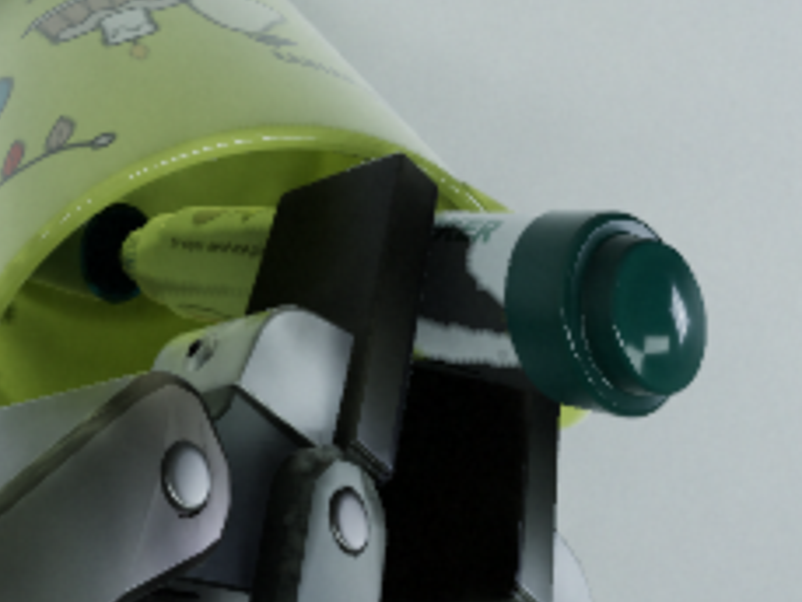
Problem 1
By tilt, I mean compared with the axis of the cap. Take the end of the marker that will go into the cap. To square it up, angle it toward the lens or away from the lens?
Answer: Toward the lens
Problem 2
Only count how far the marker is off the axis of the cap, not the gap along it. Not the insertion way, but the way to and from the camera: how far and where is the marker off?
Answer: 3 mm too close to the camera
